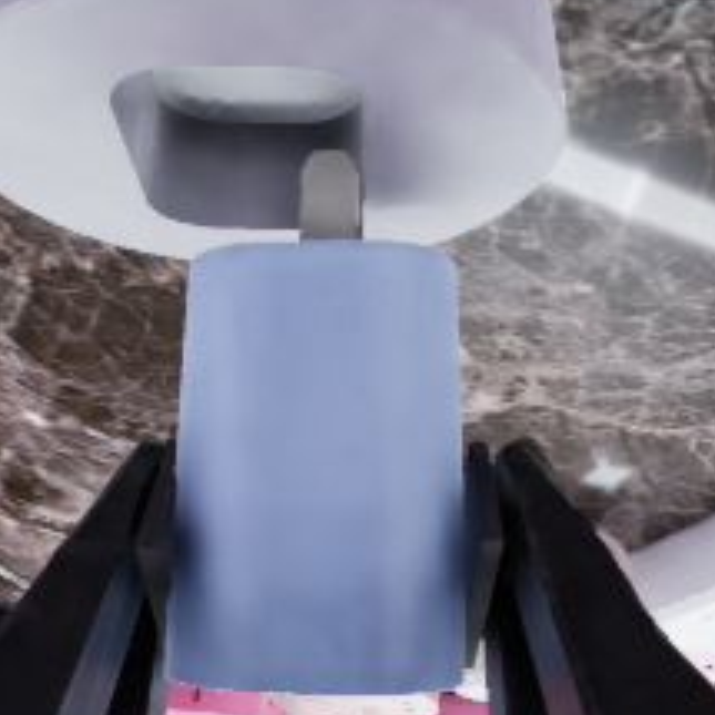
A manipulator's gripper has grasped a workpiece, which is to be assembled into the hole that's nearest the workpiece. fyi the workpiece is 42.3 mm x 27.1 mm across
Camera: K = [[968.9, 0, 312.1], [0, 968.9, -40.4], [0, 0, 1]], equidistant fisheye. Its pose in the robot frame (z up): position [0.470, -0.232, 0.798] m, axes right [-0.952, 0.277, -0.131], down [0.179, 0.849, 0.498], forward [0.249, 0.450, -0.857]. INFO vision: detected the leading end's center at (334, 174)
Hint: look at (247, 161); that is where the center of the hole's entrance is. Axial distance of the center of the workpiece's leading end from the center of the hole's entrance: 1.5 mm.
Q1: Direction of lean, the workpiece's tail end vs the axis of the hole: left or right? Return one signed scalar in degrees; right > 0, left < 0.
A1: -1
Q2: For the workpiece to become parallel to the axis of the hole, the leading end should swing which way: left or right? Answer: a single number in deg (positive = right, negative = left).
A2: -1
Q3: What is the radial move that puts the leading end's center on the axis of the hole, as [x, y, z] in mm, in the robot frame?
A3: [9.9, -3.2, 1.4]
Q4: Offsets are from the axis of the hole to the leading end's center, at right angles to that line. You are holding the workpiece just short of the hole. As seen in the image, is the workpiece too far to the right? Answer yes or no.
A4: Yes
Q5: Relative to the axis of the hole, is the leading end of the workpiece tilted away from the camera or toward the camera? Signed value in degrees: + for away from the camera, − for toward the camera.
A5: -1
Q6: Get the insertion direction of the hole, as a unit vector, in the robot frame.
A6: [0.00, -0.39, -0.92]
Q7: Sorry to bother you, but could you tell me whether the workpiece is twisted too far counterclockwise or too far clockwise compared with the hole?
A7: Counterclockwise
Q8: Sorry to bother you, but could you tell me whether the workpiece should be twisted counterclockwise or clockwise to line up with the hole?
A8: Clockwise
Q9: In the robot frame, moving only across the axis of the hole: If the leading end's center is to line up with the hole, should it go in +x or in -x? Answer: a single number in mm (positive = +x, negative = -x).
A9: 10
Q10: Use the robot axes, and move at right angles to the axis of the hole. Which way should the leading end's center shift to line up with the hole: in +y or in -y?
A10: -y
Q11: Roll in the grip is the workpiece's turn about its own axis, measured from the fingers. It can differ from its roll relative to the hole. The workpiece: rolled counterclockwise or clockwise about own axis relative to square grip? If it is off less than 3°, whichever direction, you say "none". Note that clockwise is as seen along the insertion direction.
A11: Counterclockwise
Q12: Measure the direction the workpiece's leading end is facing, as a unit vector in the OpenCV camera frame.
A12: [0.02, -0.80, 0.59]
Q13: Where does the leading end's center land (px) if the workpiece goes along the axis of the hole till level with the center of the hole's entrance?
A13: (334, 163)
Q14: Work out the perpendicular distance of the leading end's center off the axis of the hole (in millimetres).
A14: 10 mm
